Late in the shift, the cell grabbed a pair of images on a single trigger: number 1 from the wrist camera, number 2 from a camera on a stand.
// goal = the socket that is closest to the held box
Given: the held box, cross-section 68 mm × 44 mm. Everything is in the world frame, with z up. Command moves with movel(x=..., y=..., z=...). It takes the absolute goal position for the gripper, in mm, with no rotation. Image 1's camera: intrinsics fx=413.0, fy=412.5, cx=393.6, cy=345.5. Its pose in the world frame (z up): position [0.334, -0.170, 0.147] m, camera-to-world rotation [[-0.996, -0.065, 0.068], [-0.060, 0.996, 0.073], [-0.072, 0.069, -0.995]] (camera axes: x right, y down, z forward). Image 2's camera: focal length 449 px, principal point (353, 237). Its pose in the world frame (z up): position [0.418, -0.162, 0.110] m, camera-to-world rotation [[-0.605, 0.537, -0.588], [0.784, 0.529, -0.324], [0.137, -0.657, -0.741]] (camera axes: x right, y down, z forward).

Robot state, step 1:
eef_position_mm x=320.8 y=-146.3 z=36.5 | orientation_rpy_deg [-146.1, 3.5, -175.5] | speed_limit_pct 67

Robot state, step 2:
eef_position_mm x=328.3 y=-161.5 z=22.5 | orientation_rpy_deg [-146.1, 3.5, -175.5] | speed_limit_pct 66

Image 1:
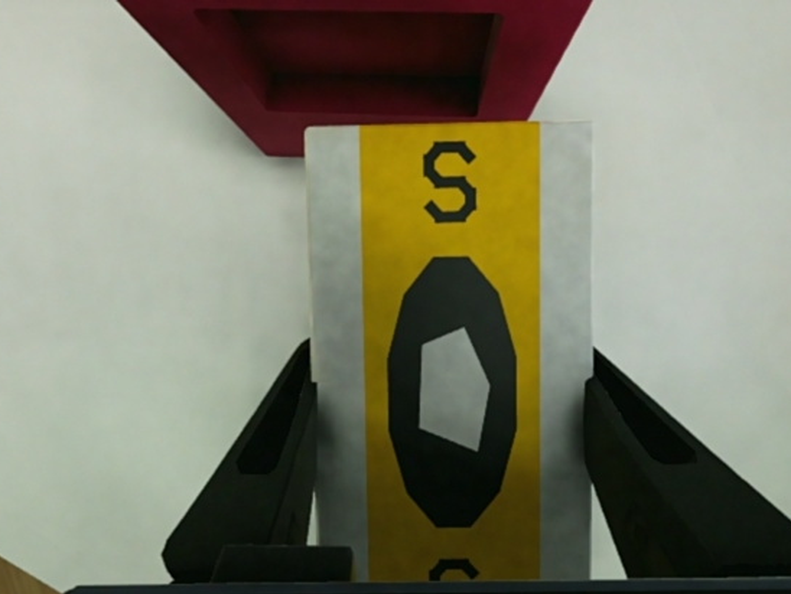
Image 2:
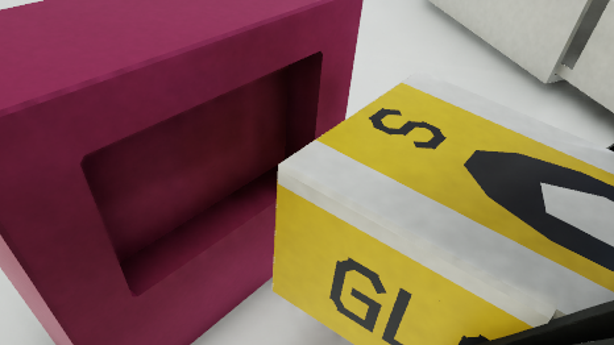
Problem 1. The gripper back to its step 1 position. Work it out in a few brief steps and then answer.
Now at x=328.3 y=-161.5 z=22.5
Move by x=-7.5 y=15.2 z=14.0
x: 328.3 - 7.5 = 320.8
y: -161.5 + 15.2 = -146.3
z: 22.5 + 14.0 = 36.5
=> movel(x=320.8, y=-146.3, z=36.5)

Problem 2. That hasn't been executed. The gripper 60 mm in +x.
movel(x=388.3, y=-161.5, z=22.5)

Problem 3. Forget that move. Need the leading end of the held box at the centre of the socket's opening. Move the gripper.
movel(x=352.4, y=-183.7, z=23.9)
